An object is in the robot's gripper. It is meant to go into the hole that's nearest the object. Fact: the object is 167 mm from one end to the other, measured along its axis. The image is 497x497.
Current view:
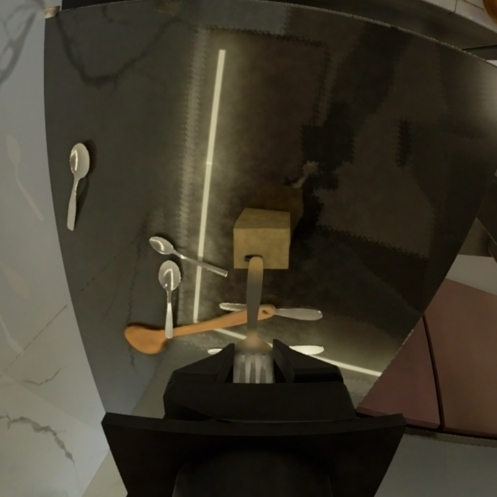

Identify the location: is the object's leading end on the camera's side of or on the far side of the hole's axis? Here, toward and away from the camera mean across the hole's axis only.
camera's side
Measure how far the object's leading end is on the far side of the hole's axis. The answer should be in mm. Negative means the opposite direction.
-3.2
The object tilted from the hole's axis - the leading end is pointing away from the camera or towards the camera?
towards
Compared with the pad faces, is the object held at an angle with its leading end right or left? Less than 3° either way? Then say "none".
none
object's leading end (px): (256, 257)
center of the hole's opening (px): (253, 258)
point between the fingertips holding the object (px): (253, 350)
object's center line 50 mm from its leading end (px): (255, 287)
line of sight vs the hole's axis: 18°
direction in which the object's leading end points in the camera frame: [0.08, -0.50, 0.86]
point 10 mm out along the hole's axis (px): (253, 261)
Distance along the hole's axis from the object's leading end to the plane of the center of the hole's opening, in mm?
Can't tell exactly from this far: about 0 to 23 mm. A closer look would settle it.
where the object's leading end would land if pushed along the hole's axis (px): (256, 255)
